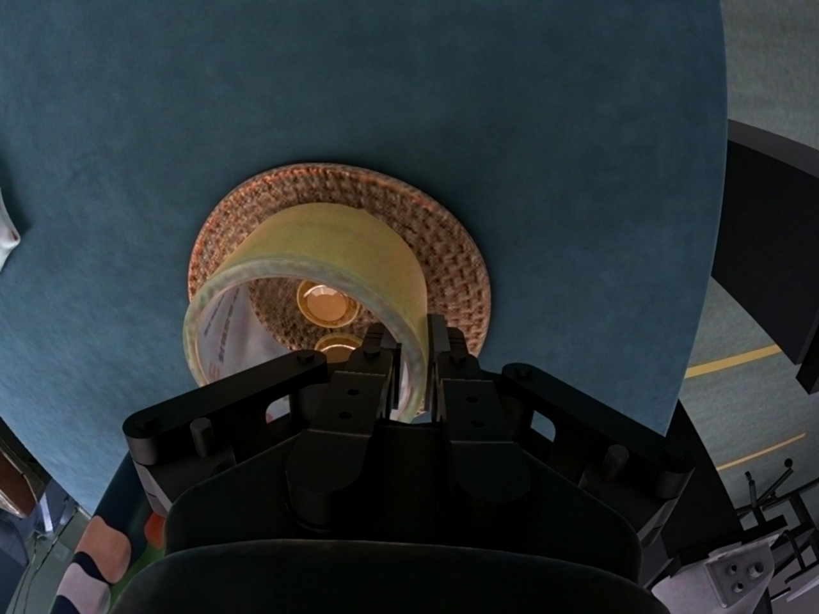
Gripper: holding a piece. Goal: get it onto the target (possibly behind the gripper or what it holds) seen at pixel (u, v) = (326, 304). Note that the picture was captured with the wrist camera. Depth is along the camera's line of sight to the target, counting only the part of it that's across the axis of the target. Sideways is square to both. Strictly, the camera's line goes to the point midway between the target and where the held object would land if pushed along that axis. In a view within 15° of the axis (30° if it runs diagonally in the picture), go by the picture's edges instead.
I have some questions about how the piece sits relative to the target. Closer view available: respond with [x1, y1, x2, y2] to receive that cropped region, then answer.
[150, 120, 460, 430]
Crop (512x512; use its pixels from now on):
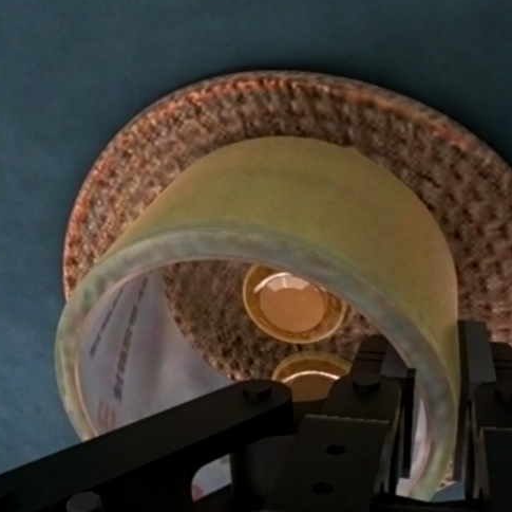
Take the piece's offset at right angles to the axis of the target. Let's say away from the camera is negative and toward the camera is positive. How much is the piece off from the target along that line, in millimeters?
+4.9 mm
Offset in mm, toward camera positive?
4.9 mm
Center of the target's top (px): x=291, y=305
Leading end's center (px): x=293, y=293
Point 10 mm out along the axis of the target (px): x=283, y=325
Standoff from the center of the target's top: 1.7 mm
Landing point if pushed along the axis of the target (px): x=294, y=290
